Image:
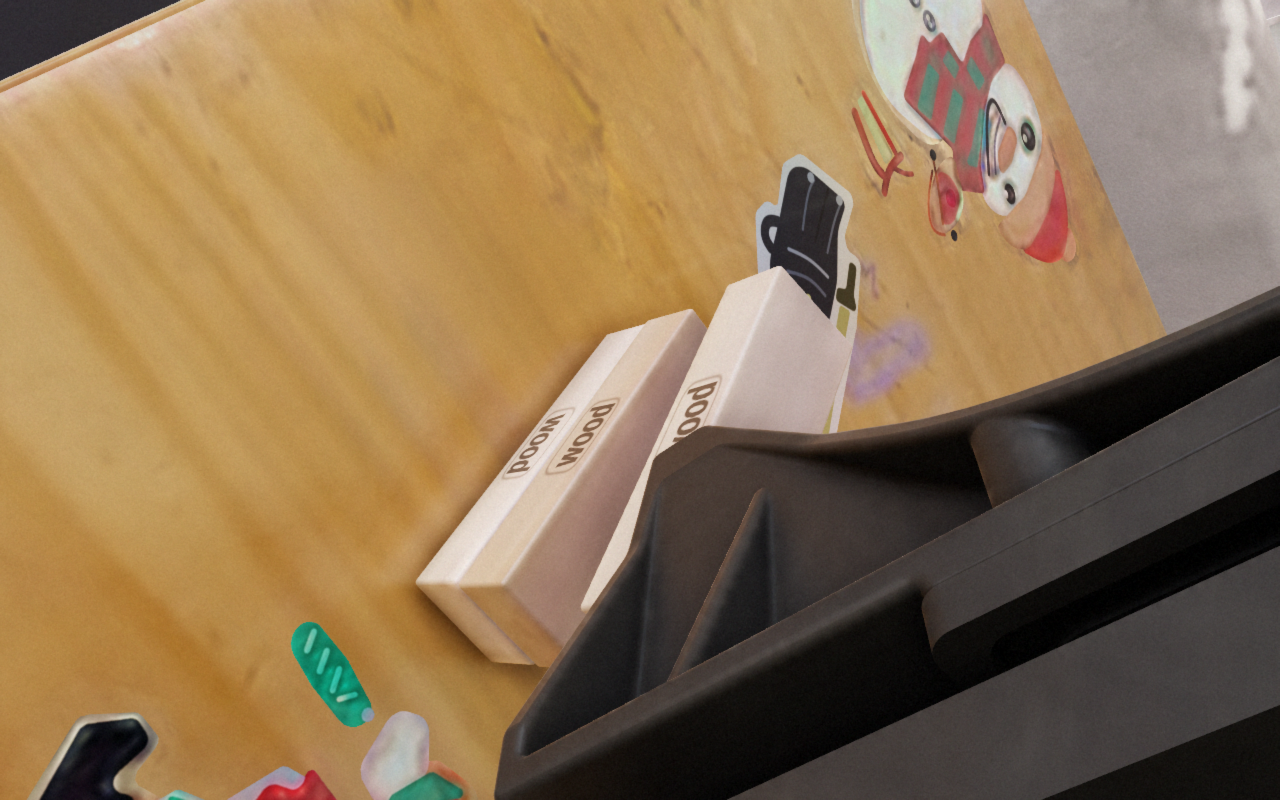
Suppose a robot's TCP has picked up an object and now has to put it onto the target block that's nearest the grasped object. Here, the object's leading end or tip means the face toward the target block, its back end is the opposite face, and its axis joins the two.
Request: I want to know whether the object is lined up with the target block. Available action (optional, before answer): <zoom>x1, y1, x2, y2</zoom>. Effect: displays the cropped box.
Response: <zoom>340, 180, 900, 740</zoom>
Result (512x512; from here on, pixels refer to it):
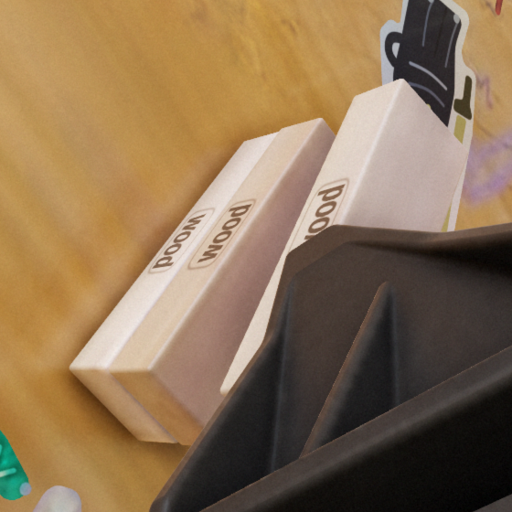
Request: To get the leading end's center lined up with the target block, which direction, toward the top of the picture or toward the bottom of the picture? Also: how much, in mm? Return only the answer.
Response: 0.4 mm up
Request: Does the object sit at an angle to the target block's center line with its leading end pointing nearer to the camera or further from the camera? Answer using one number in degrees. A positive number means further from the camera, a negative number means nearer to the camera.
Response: 0
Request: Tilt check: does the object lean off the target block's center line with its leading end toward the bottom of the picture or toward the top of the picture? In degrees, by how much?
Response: 4° down
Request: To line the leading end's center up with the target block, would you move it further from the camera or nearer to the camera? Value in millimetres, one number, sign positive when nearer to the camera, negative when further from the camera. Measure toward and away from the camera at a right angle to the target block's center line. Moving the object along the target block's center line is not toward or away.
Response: -0.1
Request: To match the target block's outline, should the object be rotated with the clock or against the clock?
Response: with
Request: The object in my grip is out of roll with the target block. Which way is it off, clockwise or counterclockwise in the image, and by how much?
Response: Counterclockwise, by 7°.
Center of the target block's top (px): (277, 270)
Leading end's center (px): (331, 265)
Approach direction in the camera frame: [-0.67, 0.14, 0.73]
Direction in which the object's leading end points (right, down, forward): [-0.66, 0.20, 0.72]
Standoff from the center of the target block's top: 16.2 mm
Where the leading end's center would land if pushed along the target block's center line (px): (277, 271)
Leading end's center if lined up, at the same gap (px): (331, 263)
